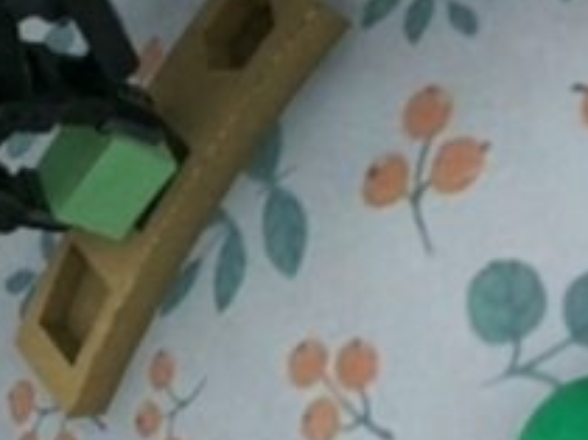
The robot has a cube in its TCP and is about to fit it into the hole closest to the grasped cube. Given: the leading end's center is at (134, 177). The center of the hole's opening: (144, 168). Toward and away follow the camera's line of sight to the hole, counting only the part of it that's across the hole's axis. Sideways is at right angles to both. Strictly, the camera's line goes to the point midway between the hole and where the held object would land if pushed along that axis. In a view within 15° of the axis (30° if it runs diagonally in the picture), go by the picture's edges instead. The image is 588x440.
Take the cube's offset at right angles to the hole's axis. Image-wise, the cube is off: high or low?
Low
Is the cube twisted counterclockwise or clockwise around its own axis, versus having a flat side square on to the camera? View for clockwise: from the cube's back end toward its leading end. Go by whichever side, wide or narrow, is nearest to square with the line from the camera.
Clockwise
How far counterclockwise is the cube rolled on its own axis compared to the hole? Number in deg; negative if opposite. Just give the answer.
-5.9
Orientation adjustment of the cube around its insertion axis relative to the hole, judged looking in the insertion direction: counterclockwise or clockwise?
counterclockwise
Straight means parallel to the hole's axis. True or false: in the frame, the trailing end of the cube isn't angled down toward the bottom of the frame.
True
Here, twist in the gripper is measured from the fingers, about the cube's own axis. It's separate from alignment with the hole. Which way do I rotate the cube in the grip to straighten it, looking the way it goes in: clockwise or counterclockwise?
clockwise
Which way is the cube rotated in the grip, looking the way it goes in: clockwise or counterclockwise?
counterclockwise
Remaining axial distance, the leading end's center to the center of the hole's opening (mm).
4.7 mm
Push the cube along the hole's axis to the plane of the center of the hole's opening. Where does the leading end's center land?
(142, 179)
